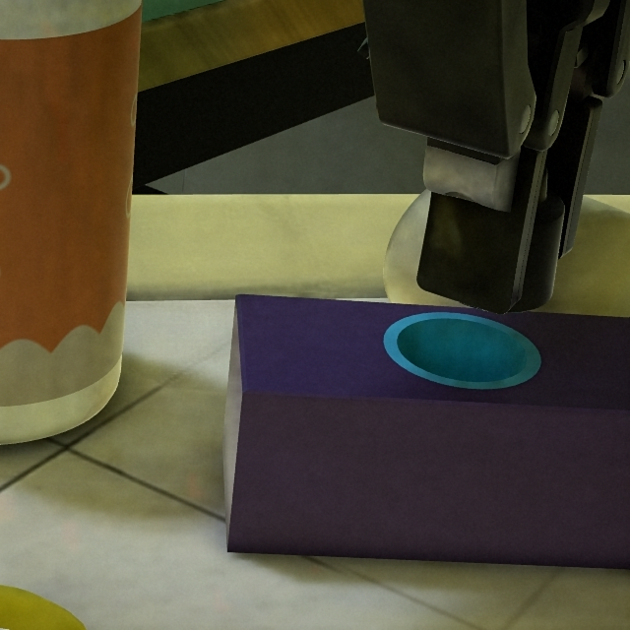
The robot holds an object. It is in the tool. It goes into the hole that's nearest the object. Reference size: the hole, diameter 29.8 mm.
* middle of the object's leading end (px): (491, 285)
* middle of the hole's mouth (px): (462, 349)
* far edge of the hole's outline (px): (467, 320)
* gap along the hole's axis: 17 mm
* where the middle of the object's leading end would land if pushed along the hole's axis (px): (479, 354)

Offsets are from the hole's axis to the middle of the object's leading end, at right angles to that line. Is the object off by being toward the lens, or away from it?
Toward the lens, 1 mm.

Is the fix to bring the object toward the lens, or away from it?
Away from the lens, 1 mm.

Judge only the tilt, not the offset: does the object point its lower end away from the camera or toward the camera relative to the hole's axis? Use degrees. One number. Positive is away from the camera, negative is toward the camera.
1

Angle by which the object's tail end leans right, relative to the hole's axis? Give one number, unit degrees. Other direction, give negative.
0

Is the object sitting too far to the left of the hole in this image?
No

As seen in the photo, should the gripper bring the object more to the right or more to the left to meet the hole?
It should bring it more to the left.
